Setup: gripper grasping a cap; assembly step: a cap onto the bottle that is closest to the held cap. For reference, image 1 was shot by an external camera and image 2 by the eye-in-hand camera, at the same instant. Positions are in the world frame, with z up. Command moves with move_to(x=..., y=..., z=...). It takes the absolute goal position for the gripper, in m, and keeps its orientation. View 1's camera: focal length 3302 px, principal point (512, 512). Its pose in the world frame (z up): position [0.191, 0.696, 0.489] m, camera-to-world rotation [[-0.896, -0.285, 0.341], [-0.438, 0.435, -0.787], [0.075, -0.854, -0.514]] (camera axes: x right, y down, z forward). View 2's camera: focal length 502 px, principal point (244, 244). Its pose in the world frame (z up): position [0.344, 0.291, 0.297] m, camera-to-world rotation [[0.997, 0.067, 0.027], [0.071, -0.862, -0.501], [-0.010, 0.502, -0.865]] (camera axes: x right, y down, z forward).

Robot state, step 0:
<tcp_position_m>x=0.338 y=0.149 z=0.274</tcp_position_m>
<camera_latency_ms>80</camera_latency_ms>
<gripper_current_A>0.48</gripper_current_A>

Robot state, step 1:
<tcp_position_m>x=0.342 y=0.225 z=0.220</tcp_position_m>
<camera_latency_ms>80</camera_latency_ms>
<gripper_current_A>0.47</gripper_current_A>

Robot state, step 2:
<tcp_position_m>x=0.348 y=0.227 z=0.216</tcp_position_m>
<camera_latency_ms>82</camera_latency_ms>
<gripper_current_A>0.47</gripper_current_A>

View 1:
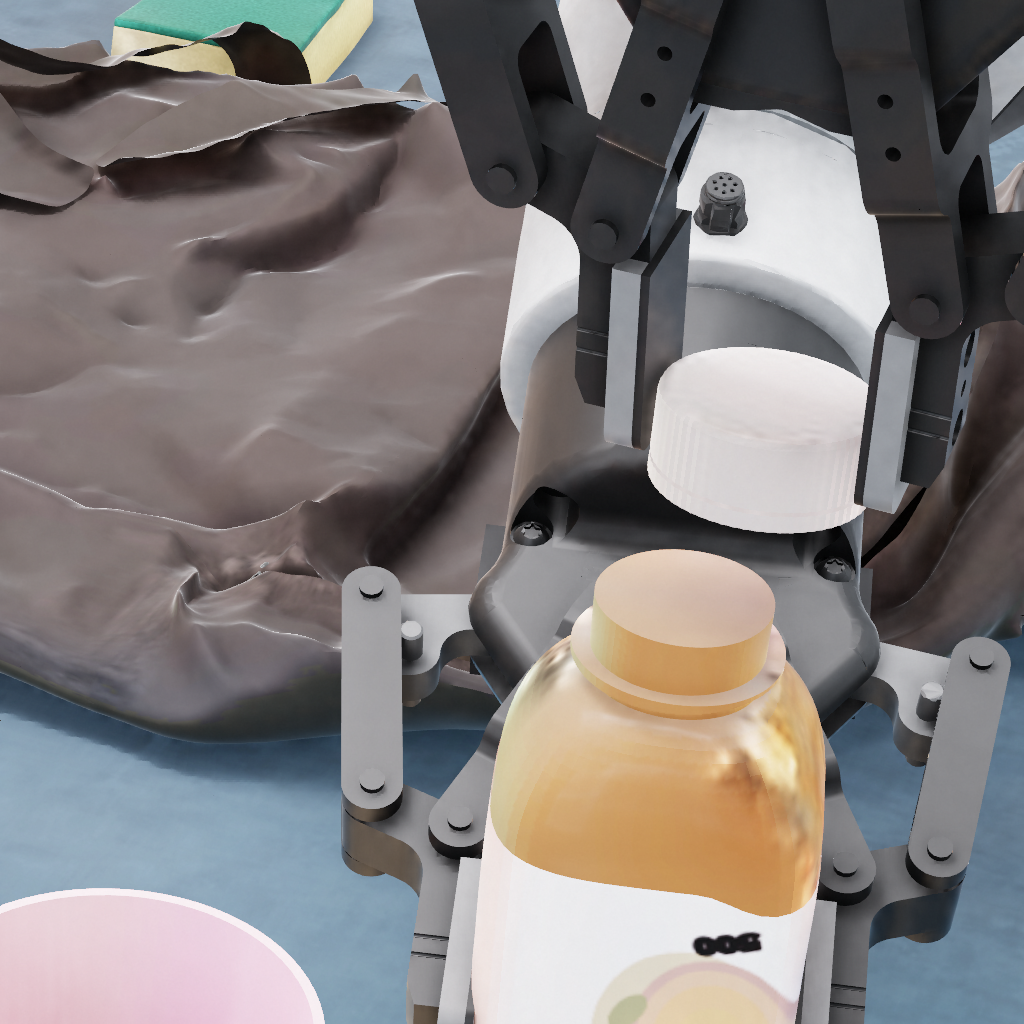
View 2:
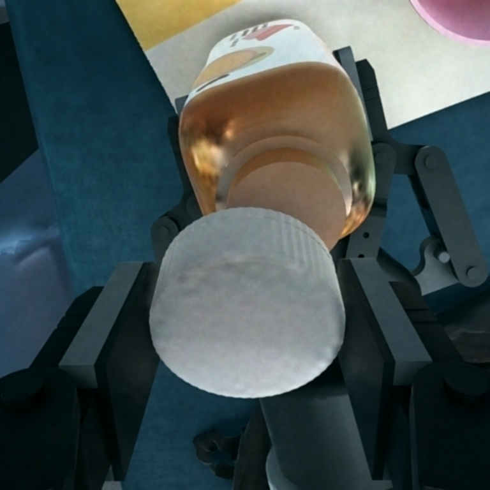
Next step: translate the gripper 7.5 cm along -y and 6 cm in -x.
move_to(x=0.288, y=0.152, z=0.216)
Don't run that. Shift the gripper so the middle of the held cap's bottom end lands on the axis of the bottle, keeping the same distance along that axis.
move_to(x=0.357, y=0.230, z=0.216)
